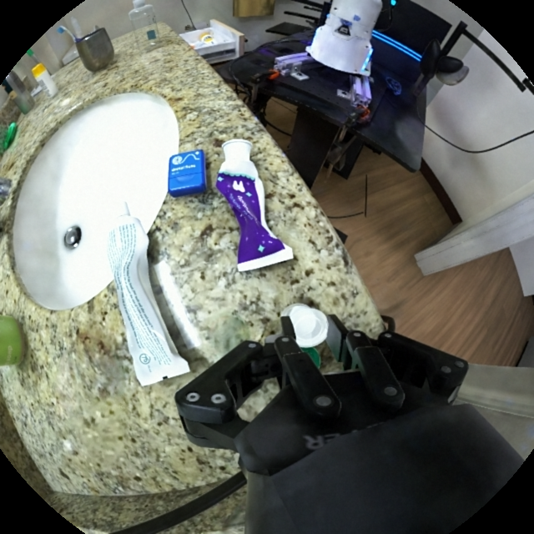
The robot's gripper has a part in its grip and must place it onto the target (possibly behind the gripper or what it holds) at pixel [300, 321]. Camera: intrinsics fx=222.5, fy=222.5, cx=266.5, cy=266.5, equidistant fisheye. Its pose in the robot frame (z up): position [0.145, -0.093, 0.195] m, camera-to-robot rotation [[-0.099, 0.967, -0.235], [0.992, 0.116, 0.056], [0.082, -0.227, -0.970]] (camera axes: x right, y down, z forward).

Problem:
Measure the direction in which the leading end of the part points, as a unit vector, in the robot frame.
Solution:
[-0.56, 0.01, -0.83]

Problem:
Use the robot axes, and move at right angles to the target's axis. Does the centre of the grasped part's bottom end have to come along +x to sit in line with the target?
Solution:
no

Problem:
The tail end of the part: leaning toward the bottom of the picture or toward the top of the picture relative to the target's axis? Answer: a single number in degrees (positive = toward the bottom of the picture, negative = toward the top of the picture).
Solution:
34

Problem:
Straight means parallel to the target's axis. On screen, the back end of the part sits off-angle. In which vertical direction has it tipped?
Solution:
Down

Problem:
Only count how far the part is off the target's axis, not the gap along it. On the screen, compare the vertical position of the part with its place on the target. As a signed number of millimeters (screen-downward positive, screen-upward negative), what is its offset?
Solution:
+4 mm

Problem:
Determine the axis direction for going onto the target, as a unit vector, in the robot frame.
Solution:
[0.00, 0.00, -1.00]

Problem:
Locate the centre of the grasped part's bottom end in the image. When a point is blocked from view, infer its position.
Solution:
[307, 326]

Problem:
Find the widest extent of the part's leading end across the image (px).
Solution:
41 px

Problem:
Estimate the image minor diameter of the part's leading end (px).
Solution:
33 px

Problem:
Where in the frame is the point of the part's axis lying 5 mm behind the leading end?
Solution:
[308, 329]

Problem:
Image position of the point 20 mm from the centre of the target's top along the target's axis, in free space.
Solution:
[306, 321]

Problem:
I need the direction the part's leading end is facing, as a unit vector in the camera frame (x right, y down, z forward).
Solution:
[0.00, -0.35, 0.94]

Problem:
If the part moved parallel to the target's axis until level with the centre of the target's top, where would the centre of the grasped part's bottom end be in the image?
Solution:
[302, 325]
